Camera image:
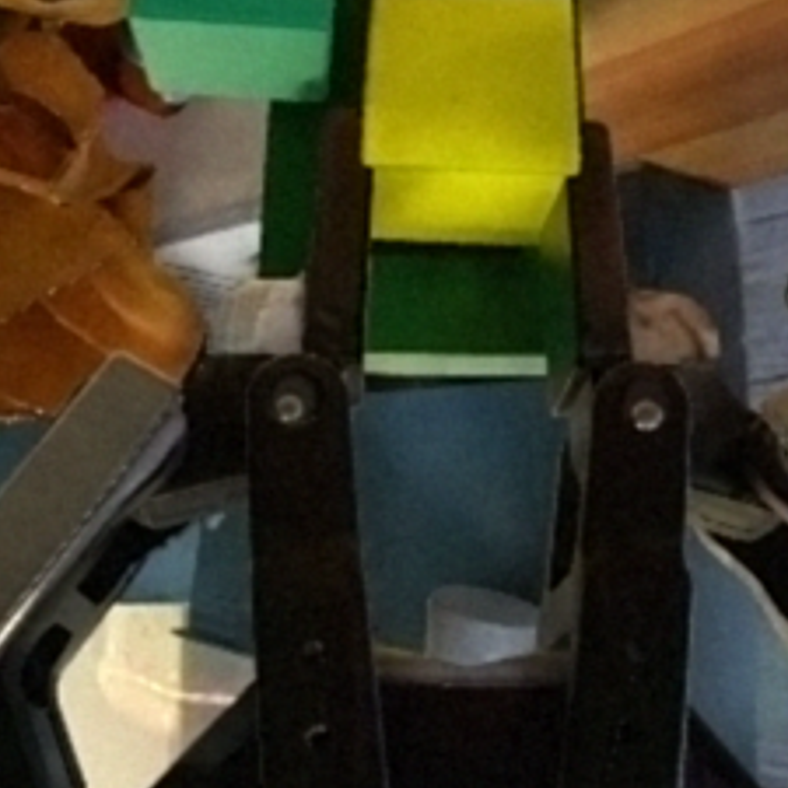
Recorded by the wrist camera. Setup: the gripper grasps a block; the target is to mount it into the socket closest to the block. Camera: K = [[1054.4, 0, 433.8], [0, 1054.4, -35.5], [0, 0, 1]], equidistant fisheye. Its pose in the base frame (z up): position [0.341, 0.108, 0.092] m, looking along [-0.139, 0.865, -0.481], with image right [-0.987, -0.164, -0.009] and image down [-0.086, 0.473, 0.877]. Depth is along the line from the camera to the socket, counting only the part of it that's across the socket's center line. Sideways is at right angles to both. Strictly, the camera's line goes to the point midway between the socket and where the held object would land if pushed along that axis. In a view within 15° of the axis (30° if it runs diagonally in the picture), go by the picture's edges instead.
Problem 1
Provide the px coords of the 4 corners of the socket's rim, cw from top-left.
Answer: x=362, y=79, x=537, y=88, x=542, y=258, x=356, y=253

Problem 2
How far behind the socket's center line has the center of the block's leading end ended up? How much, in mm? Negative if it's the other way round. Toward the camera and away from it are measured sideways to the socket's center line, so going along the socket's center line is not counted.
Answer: -1

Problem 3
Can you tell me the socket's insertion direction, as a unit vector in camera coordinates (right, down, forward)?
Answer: [-0.12, 0.48, 0.87]

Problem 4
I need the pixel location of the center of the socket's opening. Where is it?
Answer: x=450, y=168

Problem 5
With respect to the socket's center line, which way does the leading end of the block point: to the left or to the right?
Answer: right

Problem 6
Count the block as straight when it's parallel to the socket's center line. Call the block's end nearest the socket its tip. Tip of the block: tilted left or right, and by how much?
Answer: Right by 5°

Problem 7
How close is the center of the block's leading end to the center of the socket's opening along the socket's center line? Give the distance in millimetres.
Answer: 7 mm

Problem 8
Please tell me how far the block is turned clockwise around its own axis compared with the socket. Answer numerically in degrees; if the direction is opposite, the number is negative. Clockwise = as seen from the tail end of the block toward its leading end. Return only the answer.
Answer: 2

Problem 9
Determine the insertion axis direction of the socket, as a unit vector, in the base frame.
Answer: [-0.04, 1.00, 0.00]

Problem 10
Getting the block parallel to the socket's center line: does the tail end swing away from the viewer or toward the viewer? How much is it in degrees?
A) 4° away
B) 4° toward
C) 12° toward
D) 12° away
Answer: B

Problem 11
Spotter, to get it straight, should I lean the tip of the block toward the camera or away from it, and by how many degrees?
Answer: Away from the camera, 4°

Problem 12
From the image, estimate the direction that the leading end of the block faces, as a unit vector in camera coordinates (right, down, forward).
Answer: [-0.07, 0.57, 0.82]

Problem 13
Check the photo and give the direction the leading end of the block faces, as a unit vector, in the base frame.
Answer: [-0.09, 0.99, 0.10]

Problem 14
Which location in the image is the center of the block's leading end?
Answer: x=454, y=159

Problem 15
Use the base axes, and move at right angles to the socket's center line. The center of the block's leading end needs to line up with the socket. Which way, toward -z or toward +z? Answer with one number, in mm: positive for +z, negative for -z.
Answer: -1

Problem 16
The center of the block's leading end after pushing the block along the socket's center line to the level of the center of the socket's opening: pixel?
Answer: x=448, y=171

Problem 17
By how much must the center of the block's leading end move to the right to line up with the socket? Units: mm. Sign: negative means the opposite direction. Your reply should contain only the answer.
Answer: 0

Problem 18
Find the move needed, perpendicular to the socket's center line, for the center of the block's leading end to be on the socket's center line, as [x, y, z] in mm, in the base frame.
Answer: [-0.4, 0.0, -0.6]

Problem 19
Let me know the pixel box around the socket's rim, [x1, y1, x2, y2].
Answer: [356, 79, 542, 258]

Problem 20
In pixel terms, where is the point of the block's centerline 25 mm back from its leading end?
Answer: x=469, y=87
